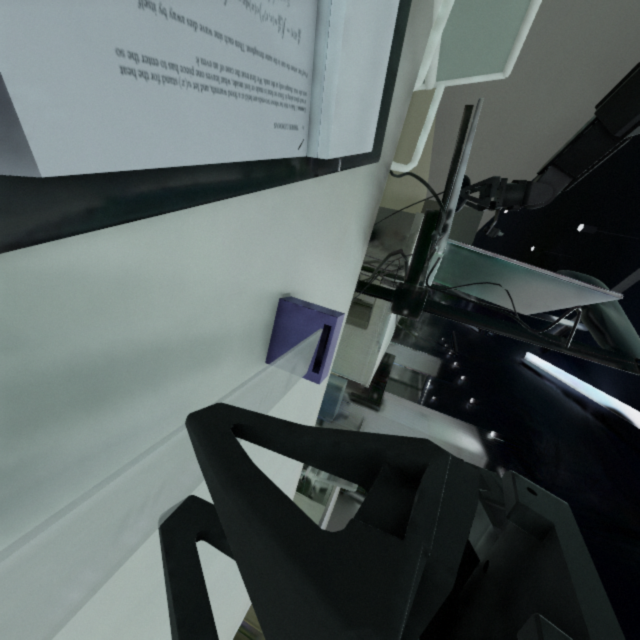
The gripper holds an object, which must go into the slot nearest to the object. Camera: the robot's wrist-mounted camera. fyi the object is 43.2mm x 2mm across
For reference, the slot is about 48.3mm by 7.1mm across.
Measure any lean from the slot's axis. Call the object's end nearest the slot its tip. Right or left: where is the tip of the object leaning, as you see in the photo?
left
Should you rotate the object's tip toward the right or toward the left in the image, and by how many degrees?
Toward the right, 3°
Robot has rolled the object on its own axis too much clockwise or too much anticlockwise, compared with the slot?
clockwise
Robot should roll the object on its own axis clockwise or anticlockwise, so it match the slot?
anticlockwise
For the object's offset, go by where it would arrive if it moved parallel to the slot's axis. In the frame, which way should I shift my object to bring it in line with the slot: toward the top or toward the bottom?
bottom
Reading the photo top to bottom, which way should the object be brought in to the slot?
Toward the bottom
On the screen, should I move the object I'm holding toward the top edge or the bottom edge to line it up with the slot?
bottom
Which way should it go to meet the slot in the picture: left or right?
Right
